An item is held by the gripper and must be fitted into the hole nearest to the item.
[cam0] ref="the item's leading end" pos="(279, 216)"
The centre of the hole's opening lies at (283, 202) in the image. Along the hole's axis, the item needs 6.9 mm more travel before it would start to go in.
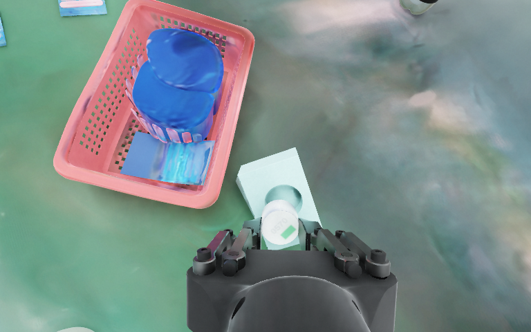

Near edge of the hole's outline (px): (282, 184)
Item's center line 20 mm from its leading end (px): (280, 226)
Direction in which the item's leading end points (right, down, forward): [0.02, -0.25, 0.97]
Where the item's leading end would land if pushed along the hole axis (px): (279, 212)
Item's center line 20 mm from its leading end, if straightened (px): (279, 227)

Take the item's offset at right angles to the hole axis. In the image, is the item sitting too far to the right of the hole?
No

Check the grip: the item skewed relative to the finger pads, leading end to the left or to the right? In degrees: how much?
Right, 1 deg

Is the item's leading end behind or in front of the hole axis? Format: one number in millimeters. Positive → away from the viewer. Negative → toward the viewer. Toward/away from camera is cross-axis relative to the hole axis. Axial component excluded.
+10

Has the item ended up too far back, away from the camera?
Yes

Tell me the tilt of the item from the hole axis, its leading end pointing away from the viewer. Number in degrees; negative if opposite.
+3
